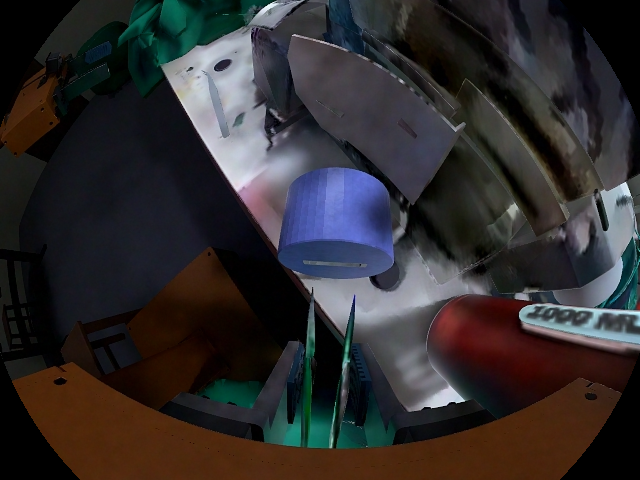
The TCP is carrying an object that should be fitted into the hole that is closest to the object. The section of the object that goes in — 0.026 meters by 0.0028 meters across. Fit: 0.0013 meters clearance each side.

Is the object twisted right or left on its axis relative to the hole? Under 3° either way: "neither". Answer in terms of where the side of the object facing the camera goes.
right
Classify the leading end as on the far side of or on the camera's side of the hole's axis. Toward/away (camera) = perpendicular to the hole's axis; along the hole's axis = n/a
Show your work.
Leading end at (334, 289), hole at (335, 264)
Gap along the axis ≈ 12.6 mm
Pushed straight in, it lands at (335, 268)
Its miss has a component of 4.2 px away from the camera
Scale that way ≈ 0.54 px/mm
Offset = 4.2 / 0.54 = 7.8 mm
Final answer: far side
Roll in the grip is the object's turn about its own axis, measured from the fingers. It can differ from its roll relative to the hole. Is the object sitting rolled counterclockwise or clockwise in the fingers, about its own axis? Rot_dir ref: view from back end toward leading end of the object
clockwise
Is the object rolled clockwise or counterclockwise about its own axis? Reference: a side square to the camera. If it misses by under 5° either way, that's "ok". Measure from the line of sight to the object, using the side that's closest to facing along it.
clockwise
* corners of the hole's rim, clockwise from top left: (308, 261), (361, 263), (360, 266), (309, 264)
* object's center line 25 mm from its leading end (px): (330, 333)
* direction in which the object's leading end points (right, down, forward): [0.09, -0.91, 0.40]
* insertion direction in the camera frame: [0.07, -0.91, 0.41]
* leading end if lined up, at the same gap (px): (333, 286)
